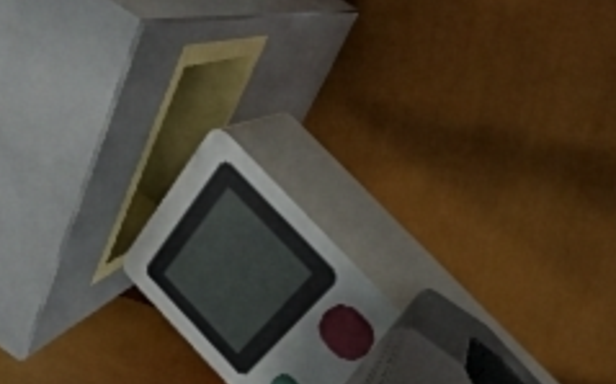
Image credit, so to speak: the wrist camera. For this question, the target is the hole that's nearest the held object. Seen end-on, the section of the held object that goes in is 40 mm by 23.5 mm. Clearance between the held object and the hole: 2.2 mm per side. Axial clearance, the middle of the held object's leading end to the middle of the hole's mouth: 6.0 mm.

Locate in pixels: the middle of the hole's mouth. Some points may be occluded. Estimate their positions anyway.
(182,157)

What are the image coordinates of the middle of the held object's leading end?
(200,185)

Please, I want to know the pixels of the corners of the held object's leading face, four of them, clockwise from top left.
(214,123), (281,107), (190,230), (119,264)

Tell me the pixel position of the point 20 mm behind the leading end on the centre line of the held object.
(268,255)

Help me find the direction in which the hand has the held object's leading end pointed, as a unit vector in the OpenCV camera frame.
[-0.70, -0.71, 0.12]

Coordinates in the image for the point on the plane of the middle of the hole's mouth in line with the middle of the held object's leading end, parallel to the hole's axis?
(177,169)

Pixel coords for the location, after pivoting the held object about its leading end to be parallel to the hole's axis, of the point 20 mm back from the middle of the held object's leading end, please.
(282,239)

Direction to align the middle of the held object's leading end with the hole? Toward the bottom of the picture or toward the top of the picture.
Up

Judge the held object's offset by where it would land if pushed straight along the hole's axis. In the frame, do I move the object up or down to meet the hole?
up

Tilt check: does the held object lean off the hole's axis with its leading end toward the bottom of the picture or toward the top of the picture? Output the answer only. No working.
Up

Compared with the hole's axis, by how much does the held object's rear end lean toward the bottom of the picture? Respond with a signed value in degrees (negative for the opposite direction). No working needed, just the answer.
12

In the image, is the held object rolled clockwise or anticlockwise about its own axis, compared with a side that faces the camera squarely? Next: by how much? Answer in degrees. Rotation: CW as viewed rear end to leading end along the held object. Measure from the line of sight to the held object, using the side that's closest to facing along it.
36° anticlockwise

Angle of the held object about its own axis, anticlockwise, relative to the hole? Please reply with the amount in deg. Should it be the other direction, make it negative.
2
